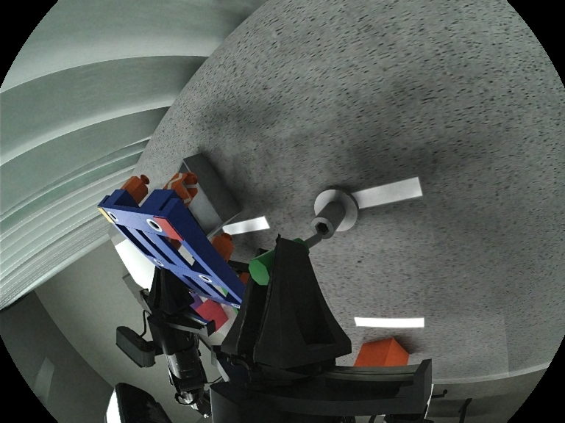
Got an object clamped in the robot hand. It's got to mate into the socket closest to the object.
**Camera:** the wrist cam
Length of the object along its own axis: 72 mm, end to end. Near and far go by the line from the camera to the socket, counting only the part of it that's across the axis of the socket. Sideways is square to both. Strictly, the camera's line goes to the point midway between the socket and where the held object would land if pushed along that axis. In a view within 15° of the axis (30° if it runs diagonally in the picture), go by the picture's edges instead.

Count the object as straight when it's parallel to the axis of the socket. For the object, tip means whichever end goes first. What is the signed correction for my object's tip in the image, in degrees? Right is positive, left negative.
-12°
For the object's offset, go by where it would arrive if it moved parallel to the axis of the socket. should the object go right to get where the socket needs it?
no
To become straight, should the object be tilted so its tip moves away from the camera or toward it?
It should be tilted so its tip moves toward the camera.
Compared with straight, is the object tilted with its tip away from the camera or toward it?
It's tilted with its tip away from the camera.
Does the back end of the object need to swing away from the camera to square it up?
Yes
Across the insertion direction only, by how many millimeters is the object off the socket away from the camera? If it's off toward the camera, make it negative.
-1.8 mm
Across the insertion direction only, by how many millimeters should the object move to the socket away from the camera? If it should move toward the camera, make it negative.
+1.8 mm
